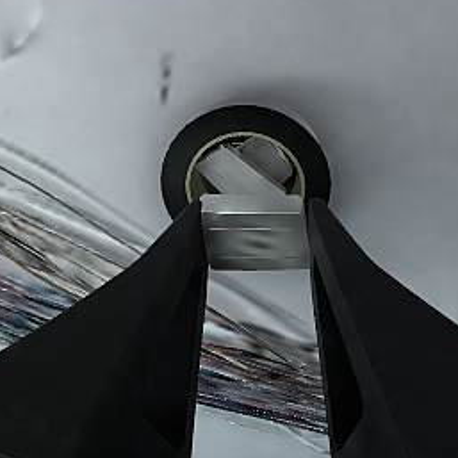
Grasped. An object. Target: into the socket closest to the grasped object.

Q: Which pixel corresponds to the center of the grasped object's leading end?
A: (258, 223)
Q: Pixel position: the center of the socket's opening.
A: (245, 189)
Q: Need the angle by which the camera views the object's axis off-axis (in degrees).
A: 38.7 degrees
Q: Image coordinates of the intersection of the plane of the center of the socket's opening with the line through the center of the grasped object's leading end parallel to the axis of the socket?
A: (260, 189)
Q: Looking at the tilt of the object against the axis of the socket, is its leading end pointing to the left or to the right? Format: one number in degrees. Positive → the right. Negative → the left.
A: -1.5
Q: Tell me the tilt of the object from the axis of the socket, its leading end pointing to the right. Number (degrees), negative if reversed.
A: -1.5
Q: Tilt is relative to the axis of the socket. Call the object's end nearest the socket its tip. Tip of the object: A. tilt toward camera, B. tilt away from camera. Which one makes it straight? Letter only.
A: B
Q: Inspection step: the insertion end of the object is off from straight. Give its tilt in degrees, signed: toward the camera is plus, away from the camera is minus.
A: 12.7°
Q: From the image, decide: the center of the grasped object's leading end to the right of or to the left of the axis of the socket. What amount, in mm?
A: Right, 4.9 mm
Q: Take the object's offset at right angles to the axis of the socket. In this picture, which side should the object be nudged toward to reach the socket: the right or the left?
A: It should be nudged toward the left.
